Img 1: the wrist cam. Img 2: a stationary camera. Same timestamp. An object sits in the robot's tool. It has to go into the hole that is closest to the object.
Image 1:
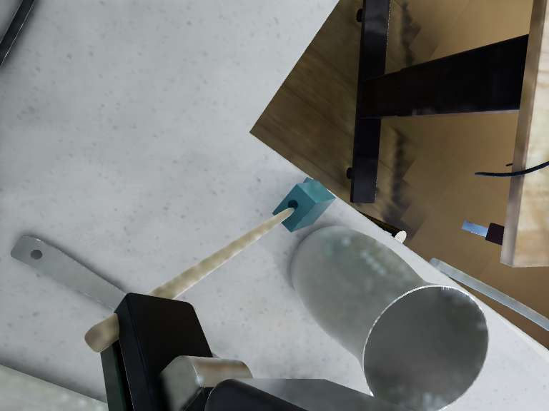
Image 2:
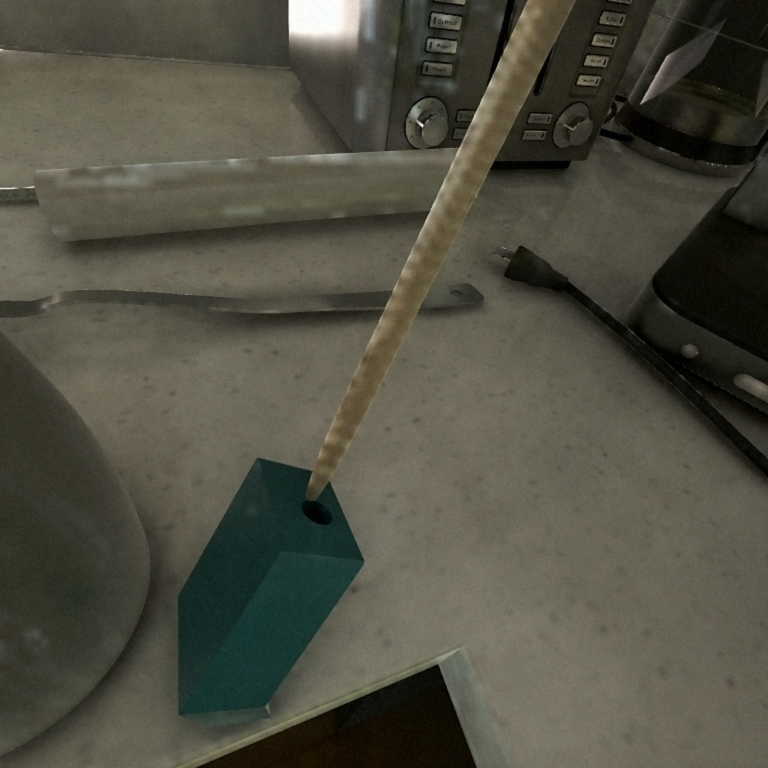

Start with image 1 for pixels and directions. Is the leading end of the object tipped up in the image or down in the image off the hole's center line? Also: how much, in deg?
up, 5 degrees
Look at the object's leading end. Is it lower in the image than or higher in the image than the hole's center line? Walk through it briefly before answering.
Leading end at (292, 209), hole at (292, 204)
Gap along the axis ≈ 2.1 mm
Pushed straight in, it lands at (293, 209)
Its miss has a component of 4.2 px down in the image
Scale that way ≈ 1.39 px/mm
Offset = 4.2 / 1.39 = 3.0 mm
=> lower
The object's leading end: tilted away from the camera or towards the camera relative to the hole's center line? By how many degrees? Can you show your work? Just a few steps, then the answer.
Leading end at (292, 209)
50 mm back along its center line: (274, 221)
If it were straight, that would be at (261, 217)
The difference has a component of 11.1 px towards the camera
At about 1.47 px/mm, that's 11.1 / 1.47 = 7.6 mm
Its back end leans asin(7.6 / 50) = 9° that way, so its leading end points away from the camera
=> away, 9 degrees
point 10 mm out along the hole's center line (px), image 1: (287, 206)
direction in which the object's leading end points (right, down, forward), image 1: [0.27, -0.14, 0.95]
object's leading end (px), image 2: (310, 498)
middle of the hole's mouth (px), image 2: (317, 512)
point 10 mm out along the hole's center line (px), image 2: (338, 478)
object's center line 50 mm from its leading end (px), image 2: (406, 299)
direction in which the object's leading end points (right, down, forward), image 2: [-0.42, 0.83, 0.38]
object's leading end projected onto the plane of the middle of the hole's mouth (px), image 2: (305, 505)
